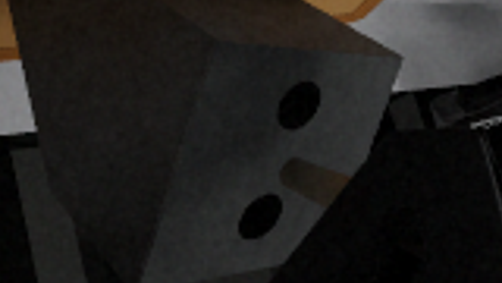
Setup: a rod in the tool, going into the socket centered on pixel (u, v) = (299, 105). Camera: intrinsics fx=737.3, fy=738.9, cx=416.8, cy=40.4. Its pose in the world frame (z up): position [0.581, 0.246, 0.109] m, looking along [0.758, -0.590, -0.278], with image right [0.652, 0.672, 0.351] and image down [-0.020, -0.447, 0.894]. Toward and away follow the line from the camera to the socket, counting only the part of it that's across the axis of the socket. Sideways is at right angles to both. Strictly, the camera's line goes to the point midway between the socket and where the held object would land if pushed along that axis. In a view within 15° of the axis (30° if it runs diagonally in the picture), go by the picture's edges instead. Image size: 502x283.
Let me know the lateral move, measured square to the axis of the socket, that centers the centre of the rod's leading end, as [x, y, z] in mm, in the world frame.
[4.2, 6.5, -5.6]

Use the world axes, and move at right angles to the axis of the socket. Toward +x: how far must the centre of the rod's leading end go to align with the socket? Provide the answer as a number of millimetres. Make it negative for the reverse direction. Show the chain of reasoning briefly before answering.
Move toward the bottom of the picture ≈ -9.4 mm, along [-0.55, -0.63, 0.55]
Move away from the viewer ≈ -1.3 mm, along [0.83, -0.42, 0.36]
x: -9.4 × -0.55 + -1.3 × 0.83 = 4.1 mm
Final answer: 4.1

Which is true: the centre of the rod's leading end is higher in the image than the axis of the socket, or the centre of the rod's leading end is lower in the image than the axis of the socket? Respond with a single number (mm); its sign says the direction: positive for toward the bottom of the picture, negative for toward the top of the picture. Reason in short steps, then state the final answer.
Leading end at (290, 172), socket at (299, 105)
Gap along the axis ≈ 6.2 mm
Pushed straight in, it lands at (268, 154)
Its miss has a component of 57.4 px toward the bottom of the picture
Scale that way ≈ 6.07 px/mm
Offset = 57.4 / 6.07 = 9.5 mm
Final answer: 9.5

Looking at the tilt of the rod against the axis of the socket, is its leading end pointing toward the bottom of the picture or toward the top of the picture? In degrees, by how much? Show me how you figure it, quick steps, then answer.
Leading end at (290, 172)
10 mm back along its center line: (334, 191)
If it were straight, that would be at (329, 203)
The difference has a component of 12.9 px toward the top of the picture
At about 6.66 px/mm, that's 12.9 / 6.66 = 1.9 mm
Its back end leans asin(1.9 / 10) = 11° that way, so its leading end points toward the bottom of the picture
Final answer: Down, 11 deg

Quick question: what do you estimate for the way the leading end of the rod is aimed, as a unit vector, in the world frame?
[-0.04, -0.80, -0.60]

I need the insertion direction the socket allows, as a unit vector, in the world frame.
[0.00, -0.66, -0.75]

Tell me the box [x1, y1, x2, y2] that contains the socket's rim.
[277, 81, 321, 130]

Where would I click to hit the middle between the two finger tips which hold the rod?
(445, 149)

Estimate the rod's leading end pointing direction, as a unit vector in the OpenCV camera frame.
[-0.77, -0.18, 0.61]

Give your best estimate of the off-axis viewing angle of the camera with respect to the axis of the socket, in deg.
48 deg
